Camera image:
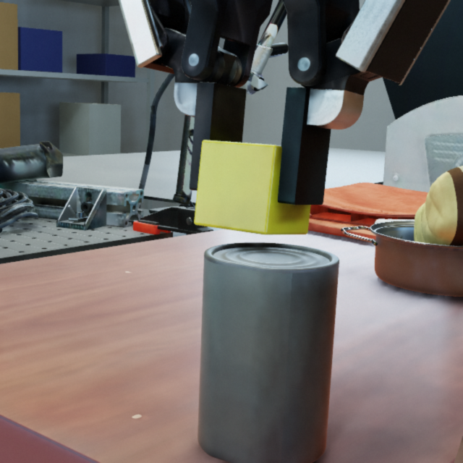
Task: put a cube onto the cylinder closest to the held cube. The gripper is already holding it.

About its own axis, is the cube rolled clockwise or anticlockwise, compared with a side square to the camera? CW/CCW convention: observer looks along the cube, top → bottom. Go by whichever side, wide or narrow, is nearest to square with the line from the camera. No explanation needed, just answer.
clockwise
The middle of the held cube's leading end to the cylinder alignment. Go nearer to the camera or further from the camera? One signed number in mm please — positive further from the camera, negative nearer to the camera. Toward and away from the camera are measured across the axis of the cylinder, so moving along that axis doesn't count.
-20.5
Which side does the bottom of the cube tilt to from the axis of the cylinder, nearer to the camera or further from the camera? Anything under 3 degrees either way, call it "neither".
nearer
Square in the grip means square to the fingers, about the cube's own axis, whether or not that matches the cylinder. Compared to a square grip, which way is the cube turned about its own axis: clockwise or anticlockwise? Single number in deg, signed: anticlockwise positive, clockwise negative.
0.2
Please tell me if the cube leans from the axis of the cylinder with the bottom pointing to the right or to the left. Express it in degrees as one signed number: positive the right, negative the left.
-3.0
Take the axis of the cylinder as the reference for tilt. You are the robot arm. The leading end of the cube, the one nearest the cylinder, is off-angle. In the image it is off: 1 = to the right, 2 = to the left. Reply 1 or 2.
2
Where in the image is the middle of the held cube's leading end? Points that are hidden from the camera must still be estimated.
[251, 229]
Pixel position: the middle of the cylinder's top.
[271, 257]
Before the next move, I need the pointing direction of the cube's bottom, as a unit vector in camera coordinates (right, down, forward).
[-0.10, 0.99, 0.07]
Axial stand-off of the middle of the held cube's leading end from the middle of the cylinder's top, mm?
5.2 mm
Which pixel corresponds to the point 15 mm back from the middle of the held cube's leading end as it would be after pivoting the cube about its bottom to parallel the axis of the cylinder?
[253, 186]
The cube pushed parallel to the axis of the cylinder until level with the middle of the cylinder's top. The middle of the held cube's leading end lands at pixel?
[250, 244]
